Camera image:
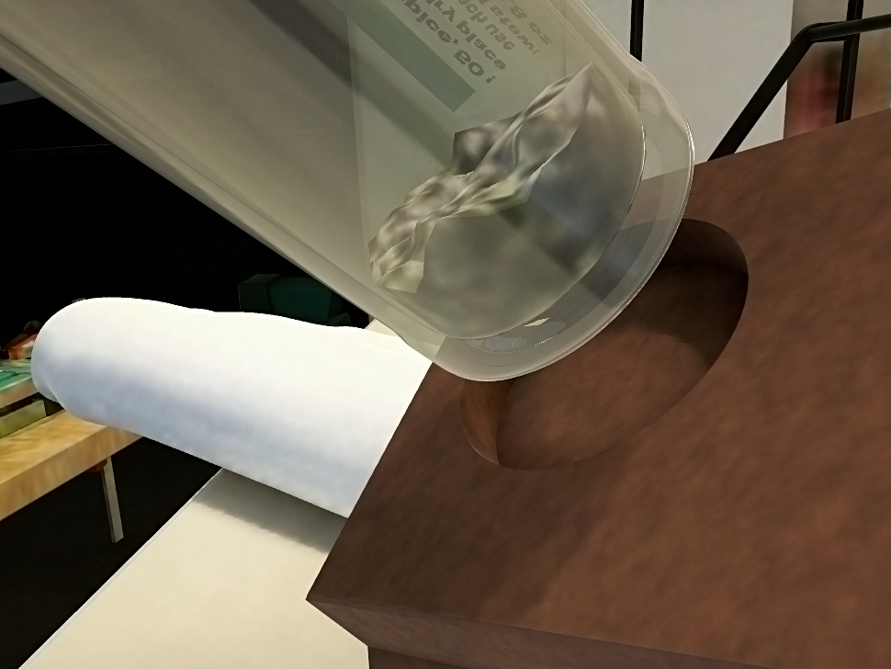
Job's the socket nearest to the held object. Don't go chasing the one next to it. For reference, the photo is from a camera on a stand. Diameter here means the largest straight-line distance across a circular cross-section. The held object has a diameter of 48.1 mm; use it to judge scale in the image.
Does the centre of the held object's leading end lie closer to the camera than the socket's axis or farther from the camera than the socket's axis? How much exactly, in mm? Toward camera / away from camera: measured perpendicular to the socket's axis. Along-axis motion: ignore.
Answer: 0.5 mm farther
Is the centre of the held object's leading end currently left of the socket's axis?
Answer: No
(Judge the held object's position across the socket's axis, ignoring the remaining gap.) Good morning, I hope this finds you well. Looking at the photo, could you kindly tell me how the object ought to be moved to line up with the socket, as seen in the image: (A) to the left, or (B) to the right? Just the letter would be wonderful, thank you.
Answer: A
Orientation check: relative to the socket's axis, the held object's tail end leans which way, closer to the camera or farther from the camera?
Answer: Closer
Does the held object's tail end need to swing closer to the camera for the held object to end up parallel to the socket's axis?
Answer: No
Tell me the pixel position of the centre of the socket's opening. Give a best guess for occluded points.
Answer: (590, 337)
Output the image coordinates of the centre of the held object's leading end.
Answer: (547, 236)
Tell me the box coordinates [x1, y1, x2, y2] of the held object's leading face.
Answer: [427, 92, 700, 384]
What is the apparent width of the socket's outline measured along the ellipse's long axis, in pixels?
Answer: 333
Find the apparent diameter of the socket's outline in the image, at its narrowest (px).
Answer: 184
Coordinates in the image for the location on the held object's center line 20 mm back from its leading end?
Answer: (453, 155)
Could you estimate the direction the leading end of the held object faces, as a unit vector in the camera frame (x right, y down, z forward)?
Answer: [0.72, 0.41, 0.57]
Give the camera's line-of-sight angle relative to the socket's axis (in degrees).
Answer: 56
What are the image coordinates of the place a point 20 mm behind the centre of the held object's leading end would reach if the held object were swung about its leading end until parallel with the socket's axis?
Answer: (466, 130)
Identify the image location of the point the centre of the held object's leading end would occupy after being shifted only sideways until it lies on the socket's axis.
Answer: (525, 256)
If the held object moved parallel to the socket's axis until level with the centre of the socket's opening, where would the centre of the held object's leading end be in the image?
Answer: (611, 319)
